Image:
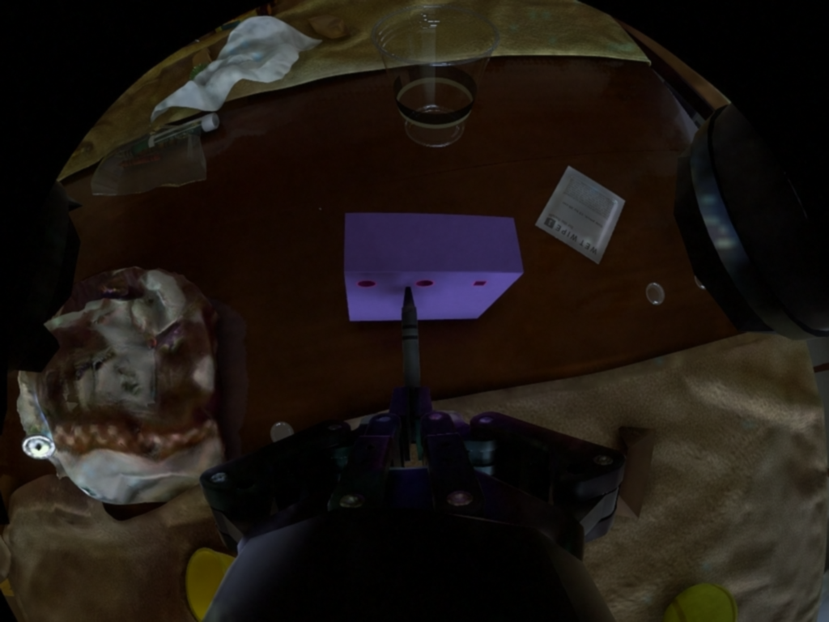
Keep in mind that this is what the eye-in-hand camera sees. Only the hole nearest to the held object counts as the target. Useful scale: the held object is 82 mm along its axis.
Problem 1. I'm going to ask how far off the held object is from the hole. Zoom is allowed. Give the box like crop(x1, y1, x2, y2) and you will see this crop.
crop(370, 260, 470, 360)
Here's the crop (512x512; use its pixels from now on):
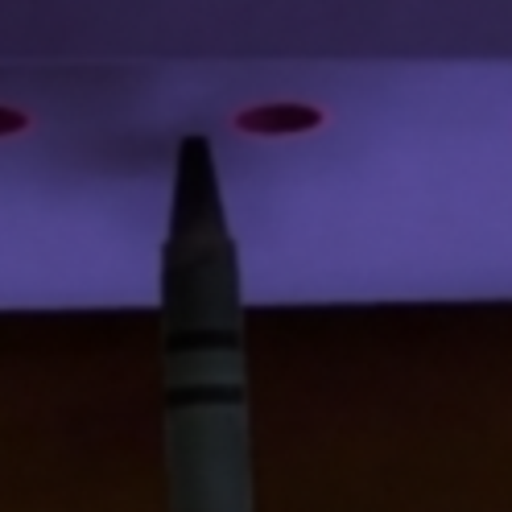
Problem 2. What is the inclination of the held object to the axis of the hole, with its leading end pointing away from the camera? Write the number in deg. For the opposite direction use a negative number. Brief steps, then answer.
If it were straight, the held object would be seen about 69° from end-on
It's seen about 70° from end-on
Its tail end leans 70 - 69 = 1° away from the camera, so its leading end points toward the camera
Answer: -1
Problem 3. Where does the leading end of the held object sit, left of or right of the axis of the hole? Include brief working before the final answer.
Leading end at [193, 134], hole at [278, 119]
Gap along the axis ≈ 0.2 mm
Pushed straight in, it lands at [193, 132]
Its miss has a component of 85.7 px left
Scale that way ≈ 9.6 px/mm
Offset = 85.7 / 9.6 = 8.9 mm
Answer: Left
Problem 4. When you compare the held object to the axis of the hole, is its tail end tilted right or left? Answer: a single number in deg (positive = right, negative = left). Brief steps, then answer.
Leading end at [193, 134]
30 mm back along its center line: [206, 416]
If it were straight, that would be at [209, 414]
The difference has a component of 3.5 px left
At about 9.97 px/mm, that's 3.5 / 9.97 = 0.4 mm
Its tail end leans asin(0.4 / 30) = 1° that way, so its leading end points right
Answer: -1
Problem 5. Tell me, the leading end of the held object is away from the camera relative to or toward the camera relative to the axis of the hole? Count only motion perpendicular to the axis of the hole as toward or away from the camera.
Away
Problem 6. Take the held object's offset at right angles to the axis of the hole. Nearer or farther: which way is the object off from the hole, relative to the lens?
Farther
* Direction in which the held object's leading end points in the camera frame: [-0.05, -0.96, 0.27]
